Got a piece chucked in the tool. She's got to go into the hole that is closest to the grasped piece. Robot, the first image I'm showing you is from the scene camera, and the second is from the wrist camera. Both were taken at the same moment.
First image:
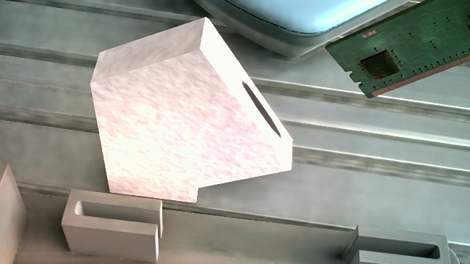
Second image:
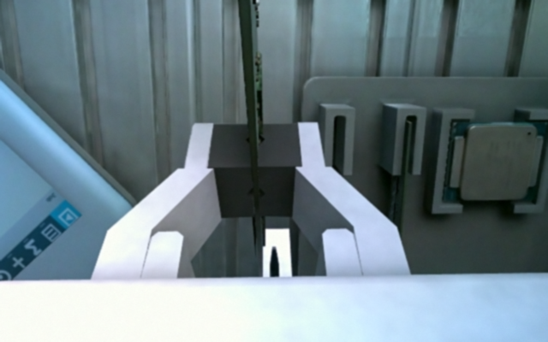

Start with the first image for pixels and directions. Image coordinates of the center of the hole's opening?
(262, 111)

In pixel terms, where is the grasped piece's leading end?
(347, 73)

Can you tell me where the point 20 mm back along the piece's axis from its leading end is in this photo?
(401, 51)

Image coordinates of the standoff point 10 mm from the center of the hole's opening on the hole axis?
(288, 105)

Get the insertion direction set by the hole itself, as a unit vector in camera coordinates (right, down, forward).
[-0.89, 0.21, 0.41]

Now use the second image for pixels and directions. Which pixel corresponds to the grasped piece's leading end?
(261, 243)

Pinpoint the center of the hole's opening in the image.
(274, 278)

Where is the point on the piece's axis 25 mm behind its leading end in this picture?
(260, 215)

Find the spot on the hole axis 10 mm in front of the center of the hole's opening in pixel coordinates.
(274, 267)

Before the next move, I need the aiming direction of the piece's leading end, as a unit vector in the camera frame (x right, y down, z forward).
[-0.01, 0.54, 0.84]

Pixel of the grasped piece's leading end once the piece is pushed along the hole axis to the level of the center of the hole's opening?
(262, 282)

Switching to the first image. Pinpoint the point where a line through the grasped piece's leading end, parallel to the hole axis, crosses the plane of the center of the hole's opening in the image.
(261, 95)

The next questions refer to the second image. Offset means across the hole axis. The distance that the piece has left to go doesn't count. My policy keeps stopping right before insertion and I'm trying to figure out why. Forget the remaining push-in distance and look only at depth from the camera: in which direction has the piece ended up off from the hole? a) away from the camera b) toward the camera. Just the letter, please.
b

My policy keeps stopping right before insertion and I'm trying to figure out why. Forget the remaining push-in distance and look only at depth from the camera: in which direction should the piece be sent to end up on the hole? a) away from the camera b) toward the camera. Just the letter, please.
a

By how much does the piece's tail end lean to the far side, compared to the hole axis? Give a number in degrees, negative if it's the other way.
-11
